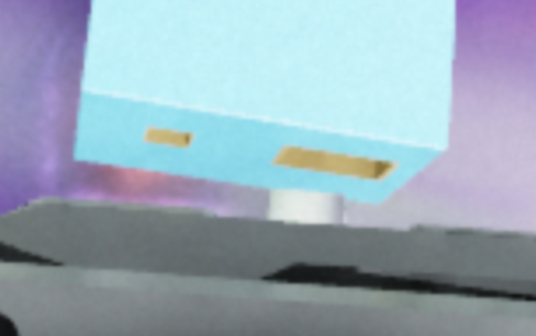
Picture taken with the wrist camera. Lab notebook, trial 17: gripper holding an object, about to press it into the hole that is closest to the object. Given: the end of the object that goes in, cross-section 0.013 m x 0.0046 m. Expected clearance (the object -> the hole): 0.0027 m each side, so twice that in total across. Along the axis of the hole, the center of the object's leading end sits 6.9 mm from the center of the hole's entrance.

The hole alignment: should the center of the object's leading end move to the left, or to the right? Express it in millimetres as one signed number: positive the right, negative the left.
+4.2
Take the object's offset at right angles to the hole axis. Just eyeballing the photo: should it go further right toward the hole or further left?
It should go further right.
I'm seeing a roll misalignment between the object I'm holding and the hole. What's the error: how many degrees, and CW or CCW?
12° CCW
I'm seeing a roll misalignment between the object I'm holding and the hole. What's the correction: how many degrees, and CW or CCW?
12° CW
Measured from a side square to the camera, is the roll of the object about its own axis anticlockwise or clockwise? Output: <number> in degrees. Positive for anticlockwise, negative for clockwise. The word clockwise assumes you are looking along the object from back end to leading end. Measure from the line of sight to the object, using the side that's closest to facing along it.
-2
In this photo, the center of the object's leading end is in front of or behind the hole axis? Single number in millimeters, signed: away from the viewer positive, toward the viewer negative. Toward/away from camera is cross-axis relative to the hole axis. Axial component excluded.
-2.3
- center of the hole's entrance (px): (335, 163)
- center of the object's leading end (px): (307, 196)
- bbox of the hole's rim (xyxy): [276, 146, 395, 179]
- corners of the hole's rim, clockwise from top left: (290, 146), (395, 163), (376, 179), (276, 164)
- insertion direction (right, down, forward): [0.08, -0.98, 0.18]
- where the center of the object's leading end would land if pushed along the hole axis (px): (310, 157)
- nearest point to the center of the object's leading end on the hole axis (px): (332, 202)
